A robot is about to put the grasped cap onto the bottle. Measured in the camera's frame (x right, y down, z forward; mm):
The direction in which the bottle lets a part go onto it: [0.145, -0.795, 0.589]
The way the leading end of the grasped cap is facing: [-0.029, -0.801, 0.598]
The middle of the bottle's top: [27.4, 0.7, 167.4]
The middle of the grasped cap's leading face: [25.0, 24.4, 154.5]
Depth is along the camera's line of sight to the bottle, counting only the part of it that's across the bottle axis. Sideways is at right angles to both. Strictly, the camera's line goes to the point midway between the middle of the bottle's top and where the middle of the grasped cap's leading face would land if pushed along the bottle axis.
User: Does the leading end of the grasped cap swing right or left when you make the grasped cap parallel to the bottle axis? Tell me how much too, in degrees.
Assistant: Right, 10 degrees

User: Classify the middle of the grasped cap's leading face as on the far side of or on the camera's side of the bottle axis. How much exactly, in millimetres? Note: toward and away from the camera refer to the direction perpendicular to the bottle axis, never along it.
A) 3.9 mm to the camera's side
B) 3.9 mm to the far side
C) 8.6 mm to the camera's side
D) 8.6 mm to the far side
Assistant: B

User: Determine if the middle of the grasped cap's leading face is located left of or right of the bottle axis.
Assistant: Right
